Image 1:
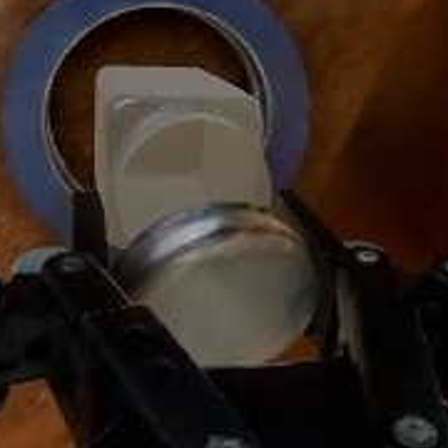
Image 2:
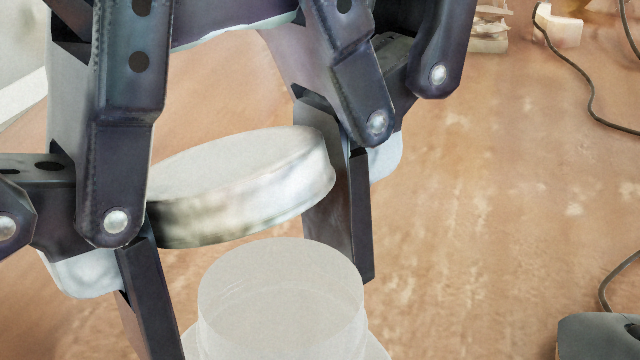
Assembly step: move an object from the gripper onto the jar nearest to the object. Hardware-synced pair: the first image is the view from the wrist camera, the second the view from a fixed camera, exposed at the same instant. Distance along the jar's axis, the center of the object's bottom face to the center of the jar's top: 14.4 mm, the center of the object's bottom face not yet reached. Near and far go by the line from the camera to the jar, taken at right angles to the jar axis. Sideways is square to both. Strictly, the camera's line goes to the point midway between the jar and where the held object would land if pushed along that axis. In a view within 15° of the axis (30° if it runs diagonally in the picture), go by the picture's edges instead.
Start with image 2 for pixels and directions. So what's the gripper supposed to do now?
Tilt the object's back end 13 degrees right and 16 degrees towards the camera, pivoting on its leading end. Shift the object 8.3 mm right and 12.9 mm towards the camera. Then push it straight on.
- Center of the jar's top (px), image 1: (196, 197)
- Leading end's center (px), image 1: (209, 283)
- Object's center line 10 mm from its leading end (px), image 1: (219, 316)
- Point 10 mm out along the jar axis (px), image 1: (204, 210)
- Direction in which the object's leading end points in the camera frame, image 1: [-0.07, -0.56, 0.83]
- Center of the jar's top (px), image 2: (281, 288)
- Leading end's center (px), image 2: (238, 203)
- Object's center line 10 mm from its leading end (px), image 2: (225, 161)
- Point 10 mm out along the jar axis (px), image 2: (279, 252)
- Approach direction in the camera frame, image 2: [0.00, 0.84, 0.55]
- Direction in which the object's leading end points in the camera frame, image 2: [0.24, 0.92, 0.30]
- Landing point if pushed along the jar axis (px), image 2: (242, 253)
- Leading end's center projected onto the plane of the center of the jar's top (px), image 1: (198, 259)
